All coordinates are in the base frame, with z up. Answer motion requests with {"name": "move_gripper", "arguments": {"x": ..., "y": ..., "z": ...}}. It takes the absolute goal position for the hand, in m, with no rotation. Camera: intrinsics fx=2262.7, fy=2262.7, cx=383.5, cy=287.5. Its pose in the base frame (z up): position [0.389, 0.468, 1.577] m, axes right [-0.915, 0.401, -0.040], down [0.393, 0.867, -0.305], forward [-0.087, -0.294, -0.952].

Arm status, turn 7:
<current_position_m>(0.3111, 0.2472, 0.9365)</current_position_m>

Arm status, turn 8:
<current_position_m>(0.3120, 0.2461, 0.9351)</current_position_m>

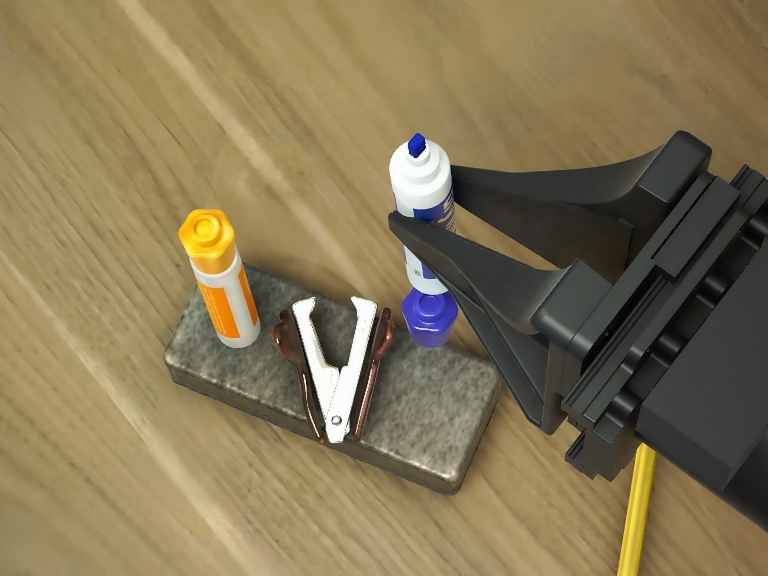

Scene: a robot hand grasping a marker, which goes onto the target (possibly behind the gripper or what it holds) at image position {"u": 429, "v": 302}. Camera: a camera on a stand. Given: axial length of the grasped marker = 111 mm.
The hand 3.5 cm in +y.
{"name": "move_gripper", "arguments": {"x": 0.3120, "y": 0.2811, "z": 0.9351}}
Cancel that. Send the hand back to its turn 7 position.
{"name": "move_gripper", "arguments": {"x": 0.3111, "y": 0.2472, "z": 0.9365}}
